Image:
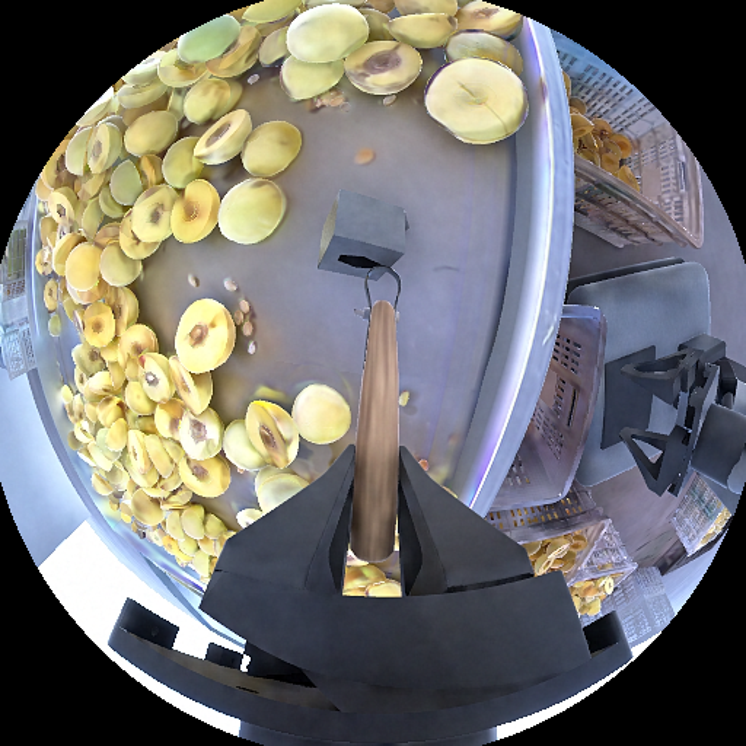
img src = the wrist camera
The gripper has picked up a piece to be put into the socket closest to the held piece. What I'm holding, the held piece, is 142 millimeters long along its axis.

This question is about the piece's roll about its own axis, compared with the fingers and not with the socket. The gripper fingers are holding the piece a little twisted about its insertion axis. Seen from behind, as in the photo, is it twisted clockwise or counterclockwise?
Clockwise

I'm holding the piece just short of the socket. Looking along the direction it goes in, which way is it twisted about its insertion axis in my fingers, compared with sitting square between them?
Clockwise

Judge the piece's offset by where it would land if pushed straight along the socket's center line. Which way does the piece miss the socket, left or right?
right

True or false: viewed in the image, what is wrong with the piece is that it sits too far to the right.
True

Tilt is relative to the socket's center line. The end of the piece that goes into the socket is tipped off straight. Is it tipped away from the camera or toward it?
away

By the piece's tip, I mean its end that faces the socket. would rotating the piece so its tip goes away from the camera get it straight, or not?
no
